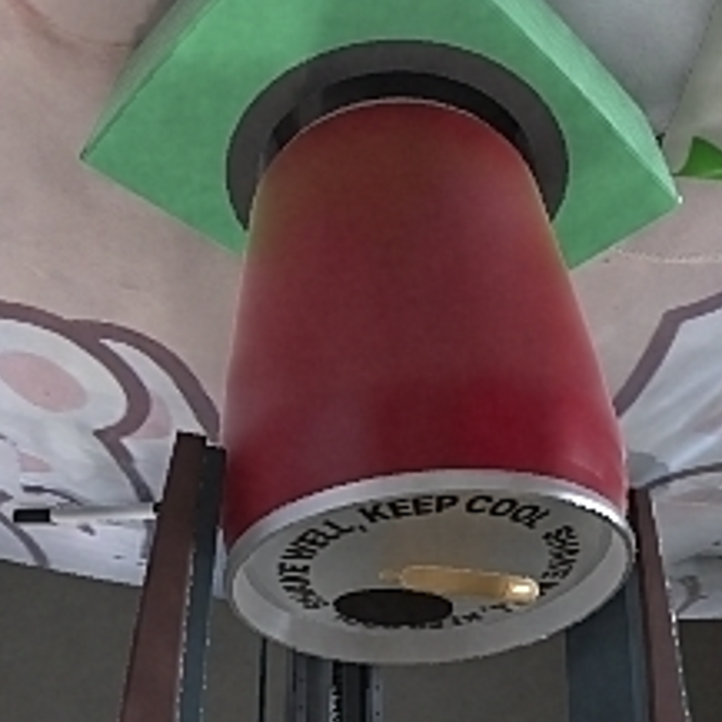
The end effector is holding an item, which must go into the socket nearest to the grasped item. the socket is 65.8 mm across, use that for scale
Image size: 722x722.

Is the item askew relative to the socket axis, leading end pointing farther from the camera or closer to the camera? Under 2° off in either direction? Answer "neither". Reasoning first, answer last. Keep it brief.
If it were straight, the item would be seen about 45° from end-on
It's seen about 37° from end-on
Its back end leans 45 - 37 = 8° closer to the camera, so its leading end points farther from the camera
Answer: Farther
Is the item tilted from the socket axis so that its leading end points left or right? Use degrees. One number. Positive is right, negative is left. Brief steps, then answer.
Leading end at (395, 221)
50 mm back along its center line: (412, 392)
If it were straight, that would be at (400, 416)
The difference has a component of 12.3 px right
At about 5.61 px/mm, that's 12.3 / 5.61 = 2.2 mm
Its back end leans asin(2.2 / 50) = 3° that way, so its leading end points left
Answer: -3
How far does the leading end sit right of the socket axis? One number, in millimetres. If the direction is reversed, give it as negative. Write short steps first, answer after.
Leading end at (395, 221), socket at (397, 188)
Gap along the axis ≈ 11.5 mm
Pushed straight in, it lands at (395, 187)
Its miss has a component of 2.4 px left
Scale that way ≈ 4.25 px/mm
Offset = 2.4 / 4.25 = 0.6 mm
Answer: -0.6
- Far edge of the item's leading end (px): (399, 320)
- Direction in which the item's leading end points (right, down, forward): [-0.07, -0.67, 0.74]
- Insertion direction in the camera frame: [-0.03, -0.77, 0.64]
